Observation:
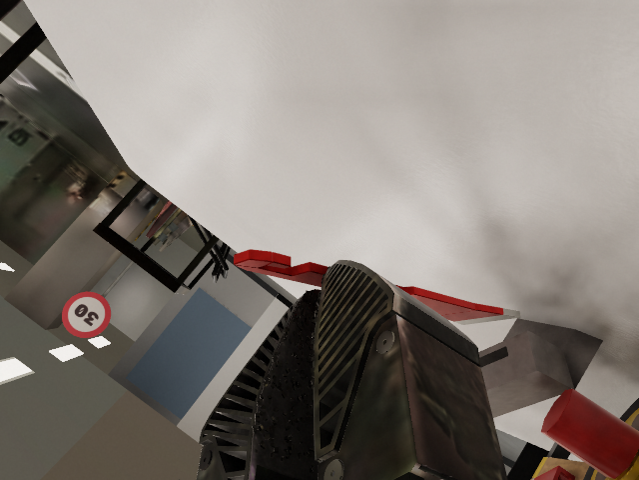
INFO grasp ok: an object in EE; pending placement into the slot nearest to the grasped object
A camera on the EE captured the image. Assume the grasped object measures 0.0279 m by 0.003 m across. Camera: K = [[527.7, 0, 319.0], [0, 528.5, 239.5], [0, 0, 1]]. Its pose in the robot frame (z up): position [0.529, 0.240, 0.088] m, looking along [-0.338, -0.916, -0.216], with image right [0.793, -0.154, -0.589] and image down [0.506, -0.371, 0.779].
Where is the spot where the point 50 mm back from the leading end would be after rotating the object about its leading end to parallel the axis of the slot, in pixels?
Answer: (412,274)

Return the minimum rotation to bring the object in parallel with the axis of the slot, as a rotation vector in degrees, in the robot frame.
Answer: [-5, -9, 14]

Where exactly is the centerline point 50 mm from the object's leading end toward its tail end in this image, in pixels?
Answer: (428,302)

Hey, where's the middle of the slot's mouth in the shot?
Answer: (479,362)

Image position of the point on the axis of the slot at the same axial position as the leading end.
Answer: (475,361)

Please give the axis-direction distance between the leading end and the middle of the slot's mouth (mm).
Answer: 2.7 mm

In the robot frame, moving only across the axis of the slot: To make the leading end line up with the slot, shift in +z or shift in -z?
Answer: +z

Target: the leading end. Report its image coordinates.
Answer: (490,318)

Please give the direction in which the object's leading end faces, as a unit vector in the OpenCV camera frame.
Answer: [0.70, 0.22, 0.68]

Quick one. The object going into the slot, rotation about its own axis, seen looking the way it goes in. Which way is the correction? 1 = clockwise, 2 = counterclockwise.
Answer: 2

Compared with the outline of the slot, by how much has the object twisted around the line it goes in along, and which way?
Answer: Clockwise, 15°.

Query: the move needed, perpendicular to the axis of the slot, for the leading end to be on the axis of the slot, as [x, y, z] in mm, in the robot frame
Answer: [4.3, -2.3, 19.7]

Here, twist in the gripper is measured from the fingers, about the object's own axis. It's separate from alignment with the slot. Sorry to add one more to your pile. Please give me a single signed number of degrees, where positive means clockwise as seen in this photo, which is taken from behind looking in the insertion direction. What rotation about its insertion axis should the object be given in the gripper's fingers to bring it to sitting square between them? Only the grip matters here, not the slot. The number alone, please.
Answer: -22

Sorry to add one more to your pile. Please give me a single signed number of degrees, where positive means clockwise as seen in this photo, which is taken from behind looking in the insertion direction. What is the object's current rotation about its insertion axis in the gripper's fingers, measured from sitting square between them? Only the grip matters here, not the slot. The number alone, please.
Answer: 22

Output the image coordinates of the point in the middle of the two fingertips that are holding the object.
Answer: (326,277)

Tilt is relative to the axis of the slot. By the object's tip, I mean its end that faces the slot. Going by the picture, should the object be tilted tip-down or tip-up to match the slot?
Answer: tip-down

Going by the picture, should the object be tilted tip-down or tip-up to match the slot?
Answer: tip-down

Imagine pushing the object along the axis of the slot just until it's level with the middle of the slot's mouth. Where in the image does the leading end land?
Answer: (494,320)

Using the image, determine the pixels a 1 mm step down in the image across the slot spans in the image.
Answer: 2.3

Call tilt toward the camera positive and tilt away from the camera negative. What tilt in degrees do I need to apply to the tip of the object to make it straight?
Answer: +16°

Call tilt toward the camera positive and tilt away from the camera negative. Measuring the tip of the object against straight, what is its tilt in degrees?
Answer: -16°

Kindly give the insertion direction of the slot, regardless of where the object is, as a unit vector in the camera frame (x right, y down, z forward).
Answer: [0.78, 0.42, 0.46]

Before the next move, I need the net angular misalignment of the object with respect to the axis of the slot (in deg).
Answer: 18 degrees
